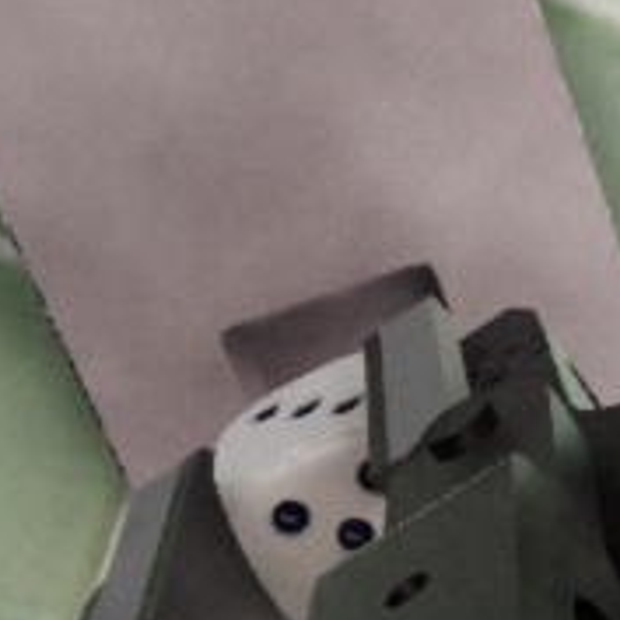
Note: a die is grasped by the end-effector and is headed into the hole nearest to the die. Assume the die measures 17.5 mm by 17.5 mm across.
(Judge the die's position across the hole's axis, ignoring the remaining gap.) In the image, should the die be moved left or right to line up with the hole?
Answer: Right

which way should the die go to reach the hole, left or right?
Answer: right

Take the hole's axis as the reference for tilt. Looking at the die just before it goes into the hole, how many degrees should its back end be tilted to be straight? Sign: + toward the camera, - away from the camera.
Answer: -5°

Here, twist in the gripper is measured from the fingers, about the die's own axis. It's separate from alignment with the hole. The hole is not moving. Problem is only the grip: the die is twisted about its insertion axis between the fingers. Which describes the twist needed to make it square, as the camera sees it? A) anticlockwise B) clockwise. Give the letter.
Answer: A

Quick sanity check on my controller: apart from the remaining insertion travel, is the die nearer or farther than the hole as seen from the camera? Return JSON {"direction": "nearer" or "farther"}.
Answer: {"direction": "nearer"}

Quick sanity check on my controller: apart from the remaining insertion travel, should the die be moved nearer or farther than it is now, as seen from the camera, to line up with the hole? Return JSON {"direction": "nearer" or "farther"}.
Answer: {"direction": "farther"}

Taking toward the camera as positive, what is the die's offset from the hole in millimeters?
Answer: 4.2 mm

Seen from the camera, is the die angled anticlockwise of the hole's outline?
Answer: Yes

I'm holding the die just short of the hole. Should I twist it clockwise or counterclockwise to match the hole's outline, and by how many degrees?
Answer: Clockwise, 7 degrees.

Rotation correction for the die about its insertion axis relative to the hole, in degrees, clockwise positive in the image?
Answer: +7

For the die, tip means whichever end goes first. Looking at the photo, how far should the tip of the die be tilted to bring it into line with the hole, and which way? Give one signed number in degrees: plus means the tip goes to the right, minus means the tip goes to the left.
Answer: 3°
